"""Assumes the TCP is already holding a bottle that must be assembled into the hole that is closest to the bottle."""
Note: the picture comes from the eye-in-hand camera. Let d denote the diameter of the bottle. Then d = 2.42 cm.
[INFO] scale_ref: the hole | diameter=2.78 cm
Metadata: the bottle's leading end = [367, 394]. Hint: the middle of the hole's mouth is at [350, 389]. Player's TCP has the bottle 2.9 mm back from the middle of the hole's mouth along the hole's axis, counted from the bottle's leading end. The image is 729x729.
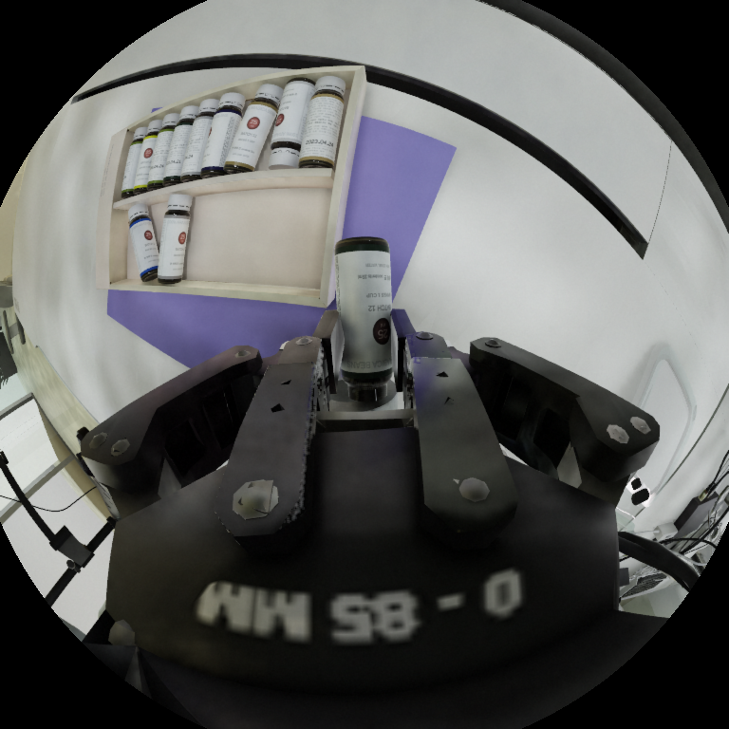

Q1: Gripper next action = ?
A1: Swing the bottle's tail end 6.4° toward the viewer, pivoting on its leading end. Shift the bottle 9 mm to the left and 13 mm away from the viewer. Then slide it straight in.

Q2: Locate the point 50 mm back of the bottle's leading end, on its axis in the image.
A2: [363, 286]

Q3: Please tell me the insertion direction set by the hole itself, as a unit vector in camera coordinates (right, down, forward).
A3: [0.04, 0.94, 0.35]

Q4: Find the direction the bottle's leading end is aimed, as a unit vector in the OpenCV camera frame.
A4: [0.04, 0.97, 0.25]

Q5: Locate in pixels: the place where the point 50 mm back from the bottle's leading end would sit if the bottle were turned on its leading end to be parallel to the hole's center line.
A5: [363, 286]

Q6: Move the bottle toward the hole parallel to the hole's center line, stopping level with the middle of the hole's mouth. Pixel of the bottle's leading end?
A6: [368, 399]

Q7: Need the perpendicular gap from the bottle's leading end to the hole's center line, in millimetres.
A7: 15 mm
